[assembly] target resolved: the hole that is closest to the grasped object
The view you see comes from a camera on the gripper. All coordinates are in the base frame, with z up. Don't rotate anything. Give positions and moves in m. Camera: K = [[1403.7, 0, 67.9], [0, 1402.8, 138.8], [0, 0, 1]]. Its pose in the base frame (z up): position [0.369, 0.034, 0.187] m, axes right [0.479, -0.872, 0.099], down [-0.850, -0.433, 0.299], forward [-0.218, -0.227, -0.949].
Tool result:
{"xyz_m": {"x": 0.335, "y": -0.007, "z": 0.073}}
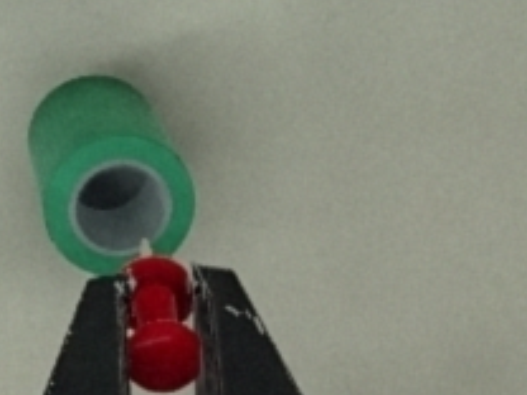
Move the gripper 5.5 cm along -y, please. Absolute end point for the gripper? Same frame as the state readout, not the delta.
{"x": 0.335, "y": -0.062, "z": 0.073}
